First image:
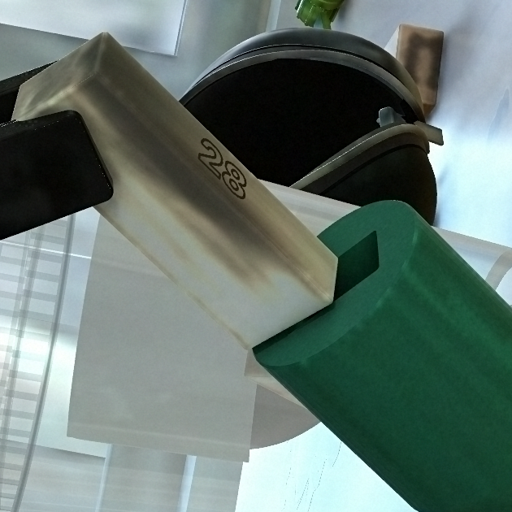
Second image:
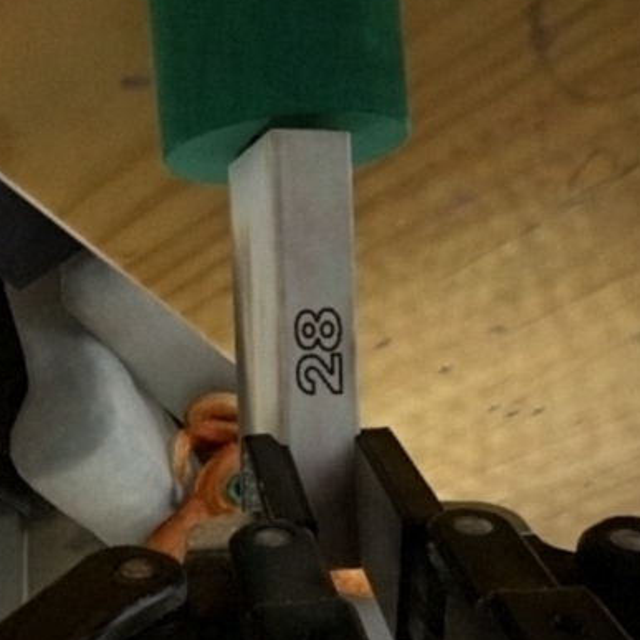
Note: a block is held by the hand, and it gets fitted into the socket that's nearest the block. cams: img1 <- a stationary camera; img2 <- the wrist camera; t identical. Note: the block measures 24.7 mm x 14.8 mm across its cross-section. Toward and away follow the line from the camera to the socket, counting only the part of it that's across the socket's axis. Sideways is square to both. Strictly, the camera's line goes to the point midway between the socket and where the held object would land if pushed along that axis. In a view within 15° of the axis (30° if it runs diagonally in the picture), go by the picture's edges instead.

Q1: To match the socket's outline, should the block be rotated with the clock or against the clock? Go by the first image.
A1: against
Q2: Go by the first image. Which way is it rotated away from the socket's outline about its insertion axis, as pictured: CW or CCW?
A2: CW
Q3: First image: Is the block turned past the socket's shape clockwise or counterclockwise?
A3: clockwise
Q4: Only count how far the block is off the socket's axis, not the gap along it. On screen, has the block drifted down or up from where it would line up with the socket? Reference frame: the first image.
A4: Down
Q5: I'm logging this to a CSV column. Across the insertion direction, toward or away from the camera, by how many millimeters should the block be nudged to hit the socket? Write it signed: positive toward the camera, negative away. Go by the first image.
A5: 2.0
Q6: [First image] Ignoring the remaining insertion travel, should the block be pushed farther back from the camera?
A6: No.
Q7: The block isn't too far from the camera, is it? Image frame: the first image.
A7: Yes, it is.
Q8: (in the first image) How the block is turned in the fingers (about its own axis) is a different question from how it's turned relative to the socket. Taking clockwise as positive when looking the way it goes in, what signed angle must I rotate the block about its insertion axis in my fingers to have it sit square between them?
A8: -12°
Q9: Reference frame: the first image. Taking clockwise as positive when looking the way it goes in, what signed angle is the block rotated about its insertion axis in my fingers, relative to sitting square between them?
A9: 12°
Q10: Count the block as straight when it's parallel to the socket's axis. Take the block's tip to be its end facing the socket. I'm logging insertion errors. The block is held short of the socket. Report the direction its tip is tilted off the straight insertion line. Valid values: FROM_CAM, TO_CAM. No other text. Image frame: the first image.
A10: FROM_CAM
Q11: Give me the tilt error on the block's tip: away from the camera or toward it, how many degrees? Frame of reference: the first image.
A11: Away from the camera, 3°
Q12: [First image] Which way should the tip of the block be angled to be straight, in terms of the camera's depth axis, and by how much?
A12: Toward the camera, 3°
